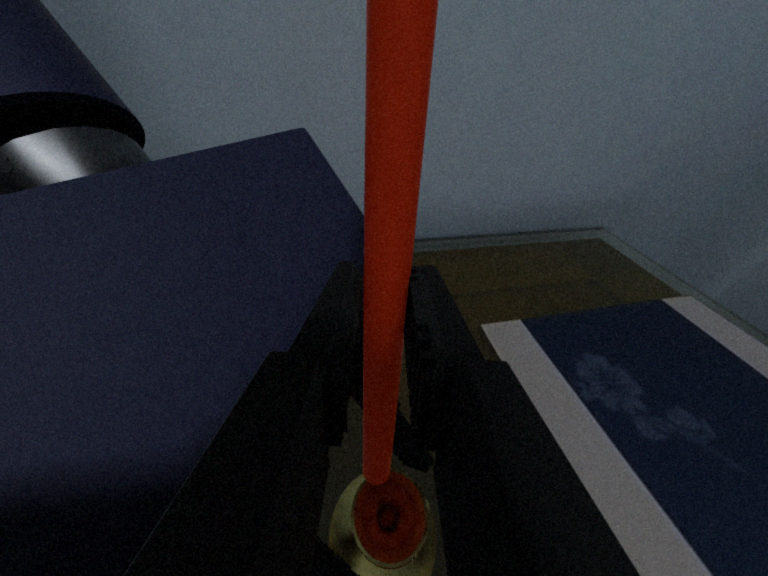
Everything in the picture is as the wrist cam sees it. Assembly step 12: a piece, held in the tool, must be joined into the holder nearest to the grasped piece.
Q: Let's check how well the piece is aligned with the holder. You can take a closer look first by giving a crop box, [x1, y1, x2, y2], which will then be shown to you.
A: [250, 326, 500, 576]
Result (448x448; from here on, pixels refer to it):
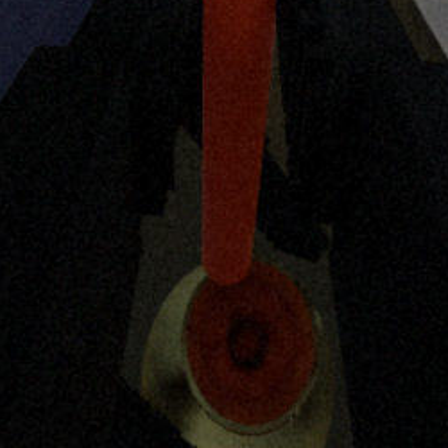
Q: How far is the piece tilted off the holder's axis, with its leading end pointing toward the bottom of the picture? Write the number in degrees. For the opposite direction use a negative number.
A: 11
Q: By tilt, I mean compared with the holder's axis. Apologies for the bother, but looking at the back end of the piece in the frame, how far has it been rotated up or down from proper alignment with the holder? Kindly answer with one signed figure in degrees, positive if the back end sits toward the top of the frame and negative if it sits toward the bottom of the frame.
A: +11°
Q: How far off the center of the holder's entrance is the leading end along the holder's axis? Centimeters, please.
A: Hard to tell when looking along the axis: about 1.20 to 2.80 cm. A side view would help.
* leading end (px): (226, 258)
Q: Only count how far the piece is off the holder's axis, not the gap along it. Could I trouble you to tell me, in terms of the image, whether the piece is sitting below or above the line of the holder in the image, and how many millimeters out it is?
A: Above, 10.6 mm
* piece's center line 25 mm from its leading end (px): (229, 197)
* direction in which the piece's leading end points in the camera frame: [-0.04, 0.85, 0.52]
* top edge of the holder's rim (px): (249, 262)
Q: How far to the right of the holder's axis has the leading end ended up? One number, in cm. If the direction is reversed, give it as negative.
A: -0.68
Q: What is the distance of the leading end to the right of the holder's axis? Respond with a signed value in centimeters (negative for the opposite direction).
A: -0.68
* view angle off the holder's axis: 8°
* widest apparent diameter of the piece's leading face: 55 px
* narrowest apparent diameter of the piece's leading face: 50 px
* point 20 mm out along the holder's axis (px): (255, 319)
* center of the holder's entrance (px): (250, 334)
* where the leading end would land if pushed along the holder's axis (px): (224, 283)
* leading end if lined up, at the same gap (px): (257, 316)
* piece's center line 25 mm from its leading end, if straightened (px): (230, 223)
